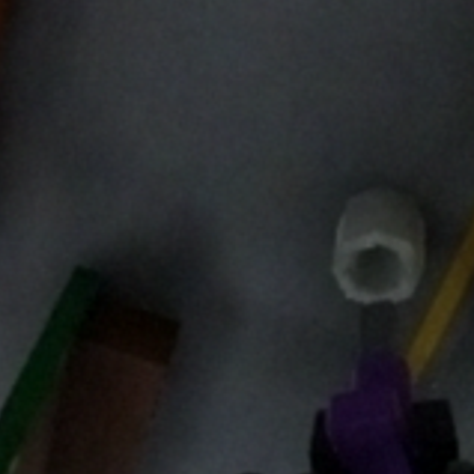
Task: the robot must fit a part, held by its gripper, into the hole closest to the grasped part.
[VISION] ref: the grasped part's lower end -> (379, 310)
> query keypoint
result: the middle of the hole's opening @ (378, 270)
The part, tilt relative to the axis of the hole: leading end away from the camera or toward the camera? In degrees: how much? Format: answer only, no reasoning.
Away, 1.2°
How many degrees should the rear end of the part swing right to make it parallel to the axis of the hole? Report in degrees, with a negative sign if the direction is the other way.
-3.3
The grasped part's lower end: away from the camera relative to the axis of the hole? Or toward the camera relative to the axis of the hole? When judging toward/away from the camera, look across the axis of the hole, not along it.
Toward
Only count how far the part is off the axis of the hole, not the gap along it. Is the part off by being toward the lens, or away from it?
Toward the lens, 7 mm.
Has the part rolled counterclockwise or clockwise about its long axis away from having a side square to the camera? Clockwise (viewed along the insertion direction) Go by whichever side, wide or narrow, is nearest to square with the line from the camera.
Counterclockwise
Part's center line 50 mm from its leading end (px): (385, 457)
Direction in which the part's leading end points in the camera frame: [-0.05, -0.50, 0.86]
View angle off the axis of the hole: 32.8°
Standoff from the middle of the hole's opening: 2.8 cm
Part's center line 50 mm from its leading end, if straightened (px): (370, 461)
